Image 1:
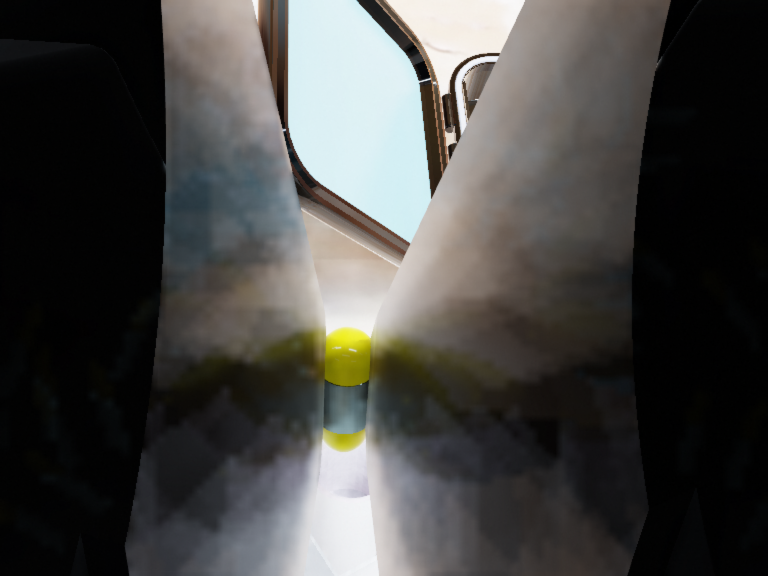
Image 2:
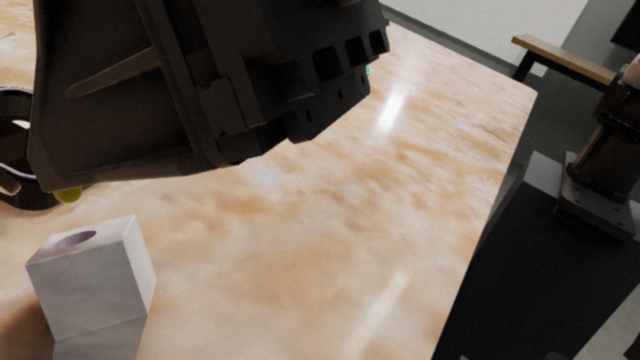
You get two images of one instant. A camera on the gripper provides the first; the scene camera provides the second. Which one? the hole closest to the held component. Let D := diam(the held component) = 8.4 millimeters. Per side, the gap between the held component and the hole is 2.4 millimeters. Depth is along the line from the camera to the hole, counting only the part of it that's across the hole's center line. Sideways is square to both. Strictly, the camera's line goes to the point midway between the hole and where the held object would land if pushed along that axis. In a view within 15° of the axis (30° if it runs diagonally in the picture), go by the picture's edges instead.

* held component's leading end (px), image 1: [342, 444]
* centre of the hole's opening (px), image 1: [351, 468]
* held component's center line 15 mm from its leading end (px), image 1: [346, 369]
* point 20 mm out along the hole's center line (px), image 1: [359, 381]
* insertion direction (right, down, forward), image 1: [-0.09, 0.85, 0.52]
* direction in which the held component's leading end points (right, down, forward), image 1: [-0.07, 0.85, 0.52]
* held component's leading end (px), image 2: [72, 202]
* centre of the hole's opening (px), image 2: [75, 239]
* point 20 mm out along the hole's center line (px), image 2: [53, 181]
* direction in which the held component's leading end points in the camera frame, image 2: [0.21, 0.93, 0.29]
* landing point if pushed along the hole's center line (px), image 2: [86, 241]
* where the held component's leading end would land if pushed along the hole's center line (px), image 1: [338, 500]
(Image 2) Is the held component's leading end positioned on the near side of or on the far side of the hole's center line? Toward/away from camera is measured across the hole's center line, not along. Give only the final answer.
near side
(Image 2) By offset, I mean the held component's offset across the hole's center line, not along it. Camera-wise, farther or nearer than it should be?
Nearer
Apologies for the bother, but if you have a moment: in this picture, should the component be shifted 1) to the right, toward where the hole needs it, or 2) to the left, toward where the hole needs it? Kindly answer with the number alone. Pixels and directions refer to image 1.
1
